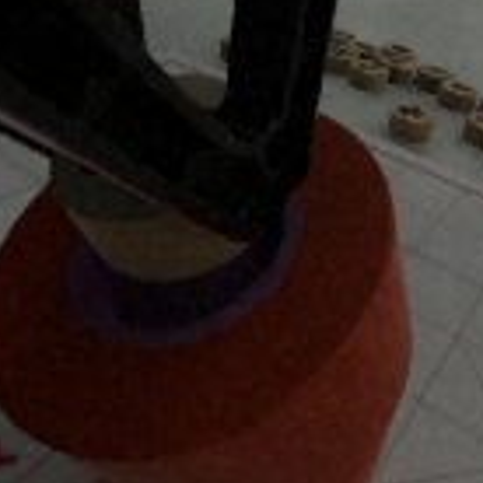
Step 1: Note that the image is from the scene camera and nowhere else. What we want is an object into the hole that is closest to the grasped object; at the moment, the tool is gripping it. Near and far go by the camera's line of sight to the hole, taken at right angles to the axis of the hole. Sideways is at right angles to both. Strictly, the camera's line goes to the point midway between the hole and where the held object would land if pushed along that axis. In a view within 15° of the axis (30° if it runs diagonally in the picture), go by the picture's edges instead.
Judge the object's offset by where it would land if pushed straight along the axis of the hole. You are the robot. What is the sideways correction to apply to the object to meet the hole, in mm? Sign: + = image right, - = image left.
-2.4 mm
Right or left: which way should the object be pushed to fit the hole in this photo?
It should be pushed to the left.
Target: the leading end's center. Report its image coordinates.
(189, 203)
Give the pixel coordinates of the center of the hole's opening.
(186, 234)
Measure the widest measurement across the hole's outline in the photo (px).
212 px
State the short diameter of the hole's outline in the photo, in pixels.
148 px
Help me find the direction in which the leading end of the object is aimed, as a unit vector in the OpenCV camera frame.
[0.10, 0.66, 0.74]
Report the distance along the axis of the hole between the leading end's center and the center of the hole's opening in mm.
4.0 mm
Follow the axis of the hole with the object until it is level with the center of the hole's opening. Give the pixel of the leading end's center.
(199, 221)
